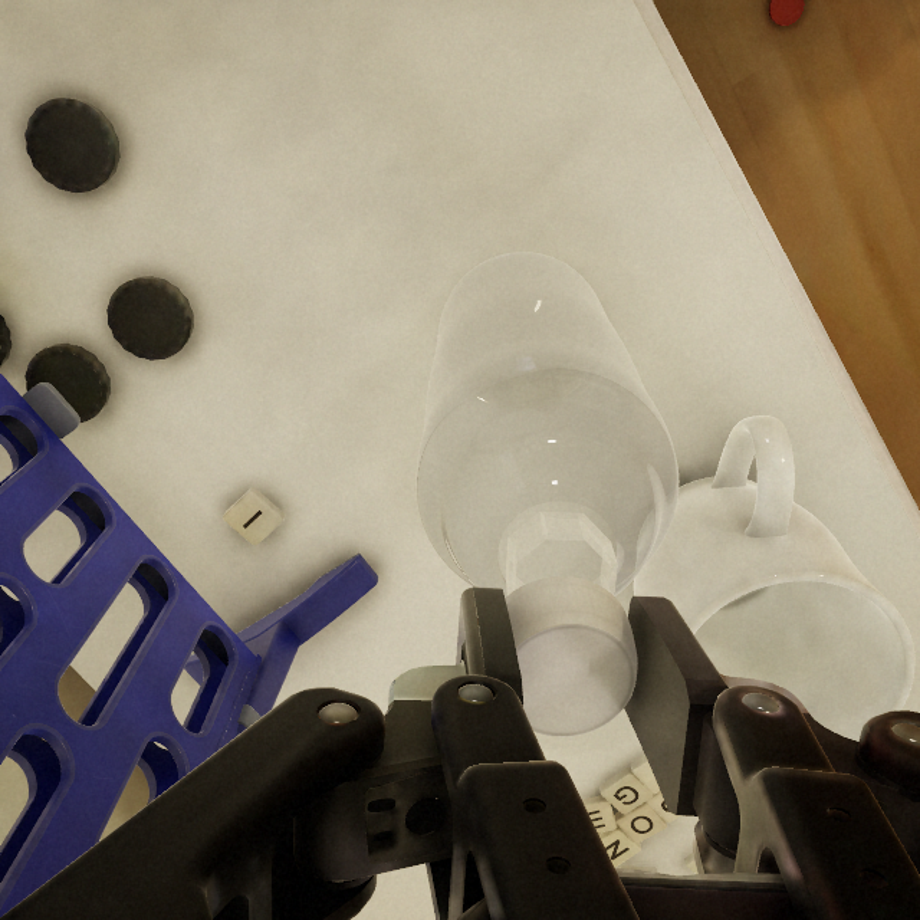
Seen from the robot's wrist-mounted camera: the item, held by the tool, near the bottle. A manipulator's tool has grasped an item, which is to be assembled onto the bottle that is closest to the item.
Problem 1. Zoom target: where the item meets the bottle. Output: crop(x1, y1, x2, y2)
crop(430, 460, 730, 760)
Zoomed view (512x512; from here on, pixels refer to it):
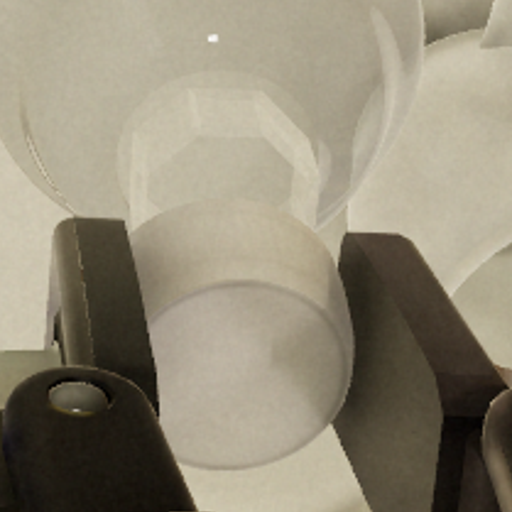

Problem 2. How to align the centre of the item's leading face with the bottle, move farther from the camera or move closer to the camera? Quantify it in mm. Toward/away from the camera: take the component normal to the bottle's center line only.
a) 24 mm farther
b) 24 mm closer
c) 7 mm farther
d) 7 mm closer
d

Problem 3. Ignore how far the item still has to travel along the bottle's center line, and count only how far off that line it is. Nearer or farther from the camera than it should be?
farther

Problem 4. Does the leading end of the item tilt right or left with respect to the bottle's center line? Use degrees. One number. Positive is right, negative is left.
-3.0

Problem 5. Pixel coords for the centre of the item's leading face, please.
(216, 306)

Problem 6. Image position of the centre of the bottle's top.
(226, 206)

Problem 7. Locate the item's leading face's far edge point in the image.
(233, 406)

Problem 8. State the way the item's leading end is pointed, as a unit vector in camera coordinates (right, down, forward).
[-0.04, -0.39, 0.92]

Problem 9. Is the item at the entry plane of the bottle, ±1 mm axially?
No

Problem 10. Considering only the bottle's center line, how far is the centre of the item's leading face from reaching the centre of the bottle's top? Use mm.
9 mm

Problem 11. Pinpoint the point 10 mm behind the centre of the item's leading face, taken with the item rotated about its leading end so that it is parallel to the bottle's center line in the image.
(225, 360)

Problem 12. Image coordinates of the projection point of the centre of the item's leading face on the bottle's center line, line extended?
(233, 250)

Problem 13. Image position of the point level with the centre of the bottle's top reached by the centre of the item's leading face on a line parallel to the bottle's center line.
(210, 261)
